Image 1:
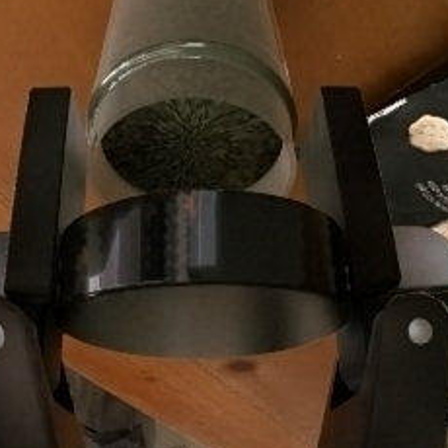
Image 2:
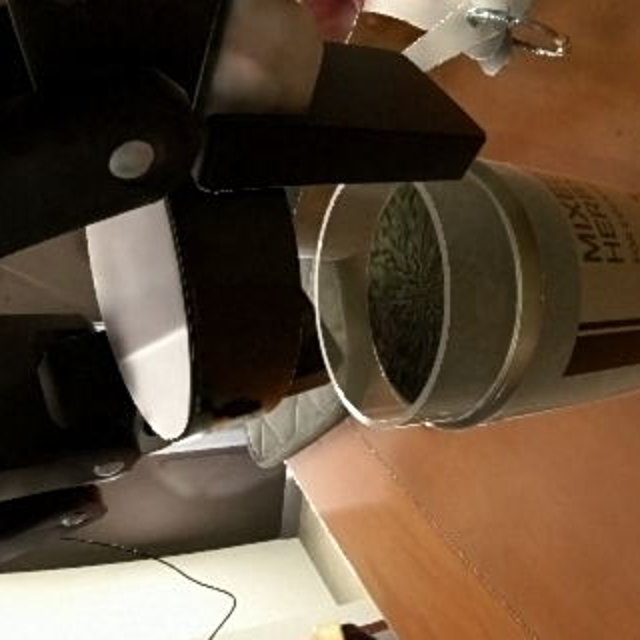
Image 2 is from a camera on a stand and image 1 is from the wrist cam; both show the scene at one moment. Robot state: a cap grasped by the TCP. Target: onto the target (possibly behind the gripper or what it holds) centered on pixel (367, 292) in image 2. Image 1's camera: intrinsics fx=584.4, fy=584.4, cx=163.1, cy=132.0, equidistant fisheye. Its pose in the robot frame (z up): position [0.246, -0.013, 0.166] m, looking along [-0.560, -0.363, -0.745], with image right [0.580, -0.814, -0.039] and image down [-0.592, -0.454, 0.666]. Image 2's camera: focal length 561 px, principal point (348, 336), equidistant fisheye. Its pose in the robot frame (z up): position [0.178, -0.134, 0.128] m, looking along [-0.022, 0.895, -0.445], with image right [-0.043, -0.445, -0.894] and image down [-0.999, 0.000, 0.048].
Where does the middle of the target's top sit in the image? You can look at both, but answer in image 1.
(191, 175)
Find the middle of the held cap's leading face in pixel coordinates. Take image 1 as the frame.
(201, 254)
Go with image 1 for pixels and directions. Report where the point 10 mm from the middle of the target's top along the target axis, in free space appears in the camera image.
(190, 215)
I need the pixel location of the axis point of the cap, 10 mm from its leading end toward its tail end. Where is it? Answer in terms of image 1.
(202, 315)
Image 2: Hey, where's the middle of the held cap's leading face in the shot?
(212, 256)
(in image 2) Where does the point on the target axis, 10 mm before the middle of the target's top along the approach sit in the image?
(304, 293)
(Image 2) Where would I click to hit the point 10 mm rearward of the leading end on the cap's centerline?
(142, 270)
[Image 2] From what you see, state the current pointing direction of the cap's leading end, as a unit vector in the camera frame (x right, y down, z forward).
[0.79, -0.24, 0.57]
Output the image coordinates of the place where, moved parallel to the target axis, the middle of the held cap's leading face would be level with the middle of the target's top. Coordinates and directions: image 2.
(360, 257)
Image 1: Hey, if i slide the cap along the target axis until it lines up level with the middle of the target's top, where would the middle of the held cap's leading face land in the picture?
(201, 155)
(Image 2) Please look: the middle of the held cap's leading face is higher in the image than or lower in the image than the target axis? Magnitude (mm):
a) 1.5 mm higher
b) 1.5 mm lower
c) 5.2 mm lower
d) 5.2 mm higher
d
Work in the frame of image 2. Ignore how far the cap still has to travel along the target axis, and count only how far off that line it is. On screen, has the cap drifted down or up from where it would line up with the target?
Up
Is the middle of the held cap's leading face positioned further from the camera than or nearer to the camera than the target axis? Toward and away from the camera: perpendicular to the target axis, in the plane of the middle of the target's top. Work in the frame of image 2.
Further
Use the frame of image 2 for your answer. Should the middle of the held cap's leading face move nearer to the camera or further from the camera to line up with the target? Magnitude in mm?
2.3 mm nearer
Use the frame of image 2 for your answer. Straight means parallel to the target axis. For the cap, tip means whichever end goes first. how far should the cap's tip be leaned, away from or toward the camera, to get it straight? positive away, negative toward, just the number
-10.6°
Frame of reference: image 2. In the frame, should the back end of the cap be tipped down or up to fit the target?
up
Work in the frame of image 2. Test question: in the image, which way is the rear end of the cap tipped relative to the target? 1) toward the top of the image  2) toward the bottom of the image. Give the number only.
2
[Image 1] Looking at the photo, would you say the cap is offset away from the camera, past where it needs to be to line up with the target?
No
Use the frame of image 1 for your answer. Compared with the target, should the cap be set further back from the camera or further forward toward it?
Further back
